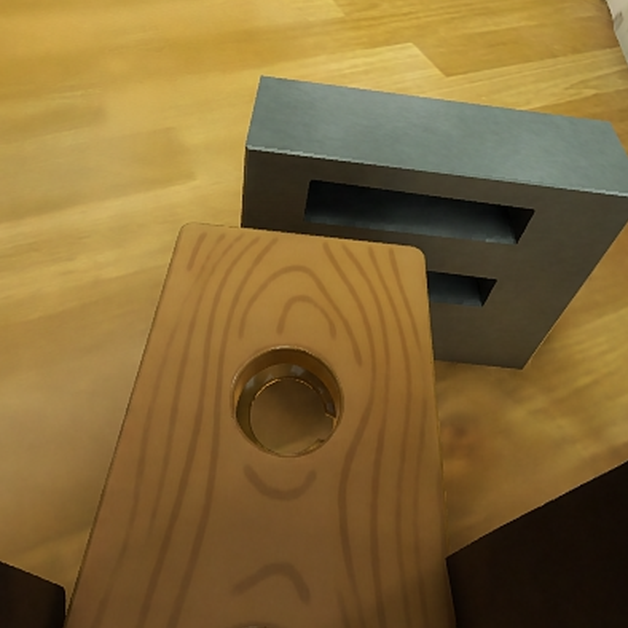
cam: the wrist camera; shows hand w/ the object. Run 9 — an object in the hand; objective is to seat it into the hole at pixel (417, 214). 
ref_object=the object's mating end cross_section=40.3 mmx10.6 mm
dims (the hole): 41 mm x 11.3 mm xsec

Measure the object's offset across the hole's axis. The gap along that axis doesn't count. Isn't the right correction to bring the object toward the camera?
No
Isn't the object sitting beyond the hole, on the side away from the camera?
No
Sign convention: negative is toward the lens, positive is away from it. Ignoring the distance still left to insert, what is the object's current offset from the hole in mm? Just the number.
-2
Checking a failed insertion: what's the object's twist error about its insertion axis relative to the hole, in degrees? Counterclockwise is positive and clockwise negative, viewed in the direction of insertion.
3°
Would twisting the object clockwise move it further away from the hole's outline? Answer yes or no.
No
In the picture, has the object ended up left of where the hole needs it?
Yes
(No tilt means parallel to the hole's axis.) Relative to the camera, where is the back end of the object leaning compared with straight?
Away from the camera
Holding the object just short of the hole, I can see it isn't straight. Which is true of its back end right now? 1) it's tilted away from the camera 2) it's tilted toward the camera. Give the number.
1
